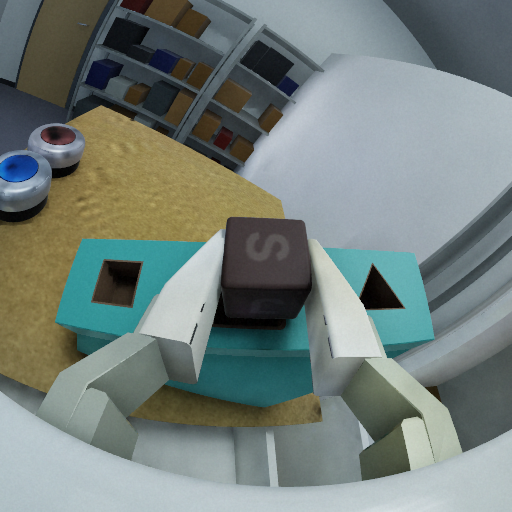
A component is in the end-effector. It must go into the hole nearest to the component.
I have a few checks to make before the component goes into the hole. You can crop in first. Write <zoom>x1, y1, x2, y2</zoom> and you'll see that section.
<zoom>190, 210, 360, 380</zoom>
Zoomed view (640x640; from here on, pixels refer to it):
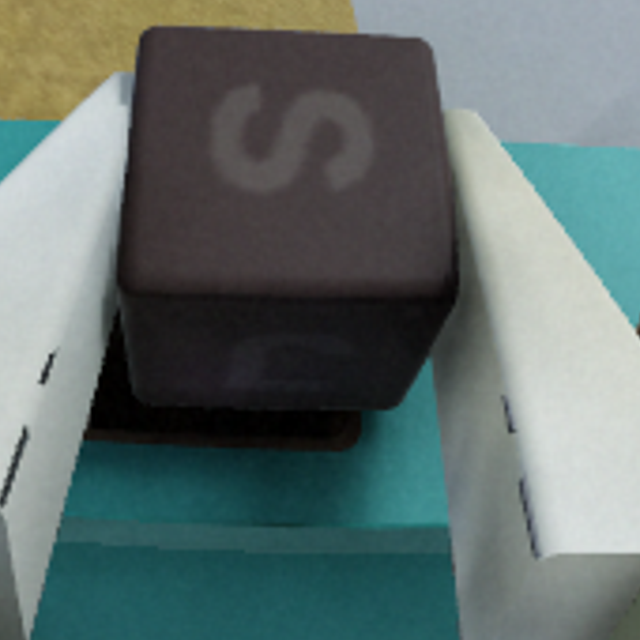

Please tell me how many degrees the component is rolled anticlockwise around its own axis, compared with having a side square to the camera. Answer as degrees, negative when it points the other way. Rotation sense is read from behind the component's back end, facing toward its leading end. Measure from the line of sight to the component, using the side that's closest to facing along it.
+8

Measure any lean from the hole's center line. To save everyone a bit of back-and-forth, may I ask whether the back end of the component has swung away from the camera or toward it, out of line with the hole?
Away

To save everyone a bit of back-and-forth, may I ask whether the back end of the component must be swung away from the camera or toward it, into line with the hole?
Toward

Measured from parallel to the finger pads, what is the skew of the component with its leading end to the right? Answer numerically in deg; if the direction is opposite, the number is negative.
0

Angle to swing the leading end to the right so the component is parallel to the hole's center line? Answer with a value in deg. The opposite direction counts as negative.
+1

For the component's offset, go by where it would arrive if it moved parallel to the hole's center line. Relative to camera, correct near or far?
Near

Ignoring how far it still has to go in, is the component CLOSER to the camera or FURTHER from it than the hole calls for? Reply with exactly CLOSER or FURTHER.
FURTHER

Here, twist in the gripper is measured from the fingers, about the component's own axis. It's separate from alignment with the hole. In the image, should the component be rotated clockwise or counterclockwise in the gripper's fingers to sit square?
clockwise

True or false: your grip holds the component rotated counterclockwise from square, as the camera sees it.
True

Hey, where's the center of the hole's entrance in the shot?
(212, 304)

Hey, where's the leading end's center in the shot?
(268, 293)

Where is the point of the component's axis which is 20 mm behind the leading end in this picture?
(281, 208)

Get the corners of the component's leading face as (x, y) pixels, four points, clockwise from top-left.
(149, 182), (385, 190), (401, 414), (133, 408)

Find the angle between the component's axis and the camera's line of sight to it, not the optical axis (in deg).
27

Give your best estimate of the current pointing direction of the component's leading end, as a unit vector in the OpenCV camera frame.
[-0.05, 0.56, 0.83]

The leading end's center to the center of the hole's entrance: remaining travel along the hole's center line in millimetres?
1.6 mm

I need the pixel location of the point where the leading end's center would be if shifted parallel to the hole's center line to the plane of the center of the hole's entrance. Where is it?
(267, 297)
